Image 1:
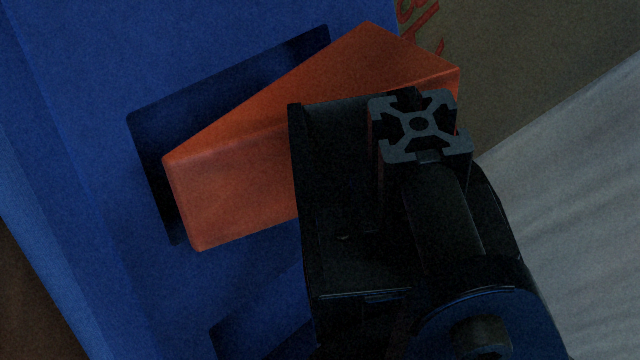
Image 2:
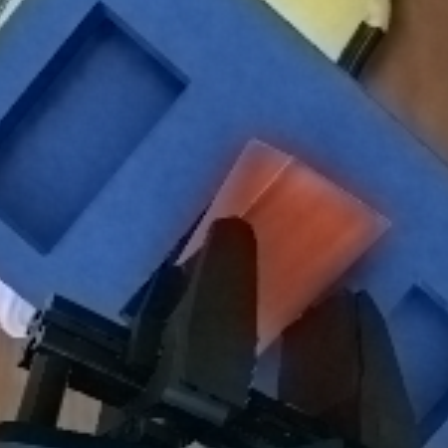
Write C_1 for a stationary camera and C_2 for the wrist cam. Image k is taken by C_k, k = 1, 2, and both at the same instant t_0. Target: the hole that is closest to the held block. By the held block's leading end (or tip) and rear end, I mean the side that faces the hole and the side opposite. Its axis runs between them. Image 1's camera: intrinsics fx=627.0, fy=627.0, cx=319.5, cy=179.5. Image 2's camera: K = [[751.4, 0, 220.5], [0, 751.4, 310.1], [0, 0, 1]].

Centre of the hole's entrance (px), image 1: [255, 127]
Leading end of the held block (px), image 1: [279, 131]
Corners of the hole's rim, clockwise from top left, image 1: [121, 116], [326, 22], [351, 134], [173, 247]
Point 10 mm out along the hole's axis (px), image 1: [283, 131]
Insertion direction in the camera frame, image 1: [-0.70, -0.16, 0.70]
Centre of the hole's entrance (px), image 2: [233, 267]
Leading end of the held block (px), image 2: [235, 268]
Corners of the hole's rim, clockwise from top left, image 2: [262, 140], [352, 218], [205, 391], [115, 316]
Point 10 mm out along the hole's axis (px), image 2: [234, 268]
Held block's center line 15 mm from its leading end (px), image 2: [255, 288]
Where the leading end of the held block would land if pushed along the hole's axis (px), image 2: [234, 267]
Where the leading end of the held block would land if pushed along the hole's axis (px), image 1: [256, 127]
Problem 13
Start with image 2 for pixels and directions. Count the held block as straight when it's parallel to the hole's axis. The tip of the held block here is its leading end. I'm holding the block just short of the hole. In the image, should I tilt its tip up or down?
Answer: Down
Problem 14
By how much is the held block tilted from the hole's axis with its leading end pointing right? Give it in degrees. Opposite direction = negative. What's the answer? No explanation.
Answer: -15
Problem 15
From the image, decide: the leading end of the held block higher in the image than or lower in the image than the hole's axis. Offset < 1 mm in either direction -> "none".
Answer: none
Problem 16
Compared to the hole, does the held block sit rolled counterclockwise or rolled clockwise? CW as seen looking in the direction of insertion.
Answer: Counterclockwise
